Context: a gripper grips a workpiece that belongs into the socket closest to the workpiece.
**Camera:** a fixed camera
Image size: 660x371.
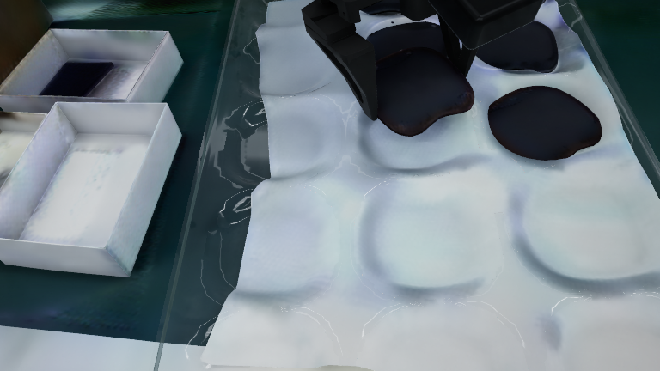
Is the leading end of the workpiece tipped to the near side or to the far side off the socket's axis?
Far side
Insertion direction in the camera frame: [0.13, 0.62, 0.78]
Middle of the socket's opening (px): (406, 127)
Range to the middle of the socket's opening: 39.6 cm
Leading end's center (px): (416, 90)
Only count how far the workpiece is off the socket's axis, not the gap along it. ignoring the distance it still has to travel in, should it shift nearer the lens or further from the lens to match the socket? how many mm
nearer the lens, 18.1 mm
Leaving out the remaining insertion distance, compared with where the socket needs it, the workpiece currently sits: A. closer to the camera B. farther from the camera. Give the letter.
B
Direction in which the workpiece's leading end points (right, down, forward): [0.05, 0.51, 0.86]
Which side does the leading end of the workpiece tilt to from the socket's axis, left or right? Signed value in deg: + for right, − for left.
-5
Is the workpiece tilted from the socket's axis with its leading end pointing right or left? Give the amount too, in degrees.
5° left
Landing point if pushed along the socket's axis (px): (416, 111)
